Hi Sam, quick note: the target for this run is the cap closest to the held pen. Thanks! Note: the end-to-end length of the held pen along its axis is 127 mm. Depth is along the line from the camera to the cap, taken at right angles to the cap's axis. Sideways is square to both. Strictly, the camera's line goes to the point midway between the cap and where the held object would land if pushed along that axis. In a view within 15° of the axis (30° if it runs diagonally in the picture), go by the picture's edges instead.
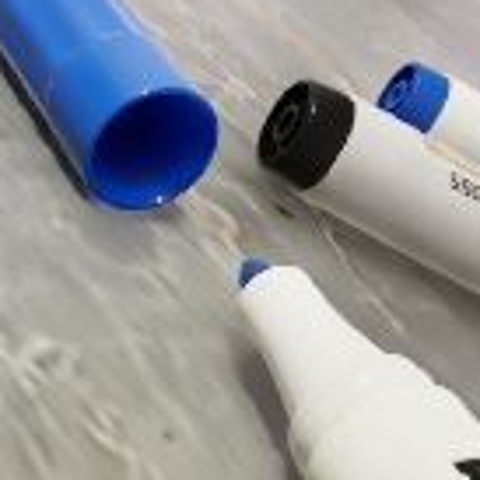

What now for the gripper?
It's lined up and straight, so slide it straight in.
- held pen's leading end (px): [246, 262]
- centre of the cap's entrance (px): [153, 151]
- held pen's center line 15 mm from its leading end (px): [329, 375]
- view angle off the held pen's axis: 47 degrees
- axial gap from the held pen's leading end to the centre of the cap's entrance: 16.9 mm
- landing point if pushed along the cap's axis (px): [167, 155]
